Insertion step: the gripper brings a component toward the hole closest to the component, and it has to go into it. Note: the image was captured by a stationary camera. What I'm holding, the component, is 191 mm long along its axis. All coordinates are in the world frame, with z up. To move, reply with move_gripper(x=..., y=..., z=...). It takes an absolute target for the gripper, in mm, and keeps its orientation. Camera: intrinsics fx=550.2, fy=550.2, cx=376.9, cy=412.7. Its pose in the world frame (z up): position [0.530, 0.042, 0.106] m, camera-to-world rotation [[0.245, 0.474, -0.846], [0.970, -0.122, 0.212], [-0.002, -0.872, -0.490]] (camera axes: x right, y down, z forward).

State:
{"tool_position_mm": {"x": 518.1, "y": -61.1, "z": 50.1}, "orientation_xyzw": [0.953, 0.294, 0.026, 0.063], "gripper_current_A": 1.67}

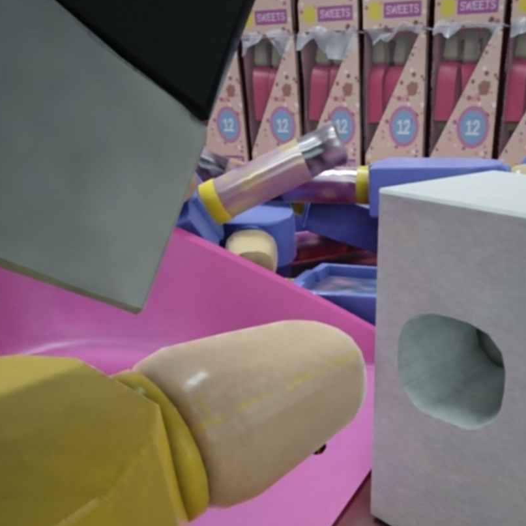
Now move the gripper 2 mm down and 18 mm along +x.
move_gripper(x=536.1, y=-61.1, z=48.1)
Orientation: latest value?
[0.953, 0.294, 0.026, 0.063]
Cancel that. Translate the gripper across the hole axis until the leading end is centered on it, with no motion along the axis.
move_gripper(x=524.9, y=-56.4, z=41.6)
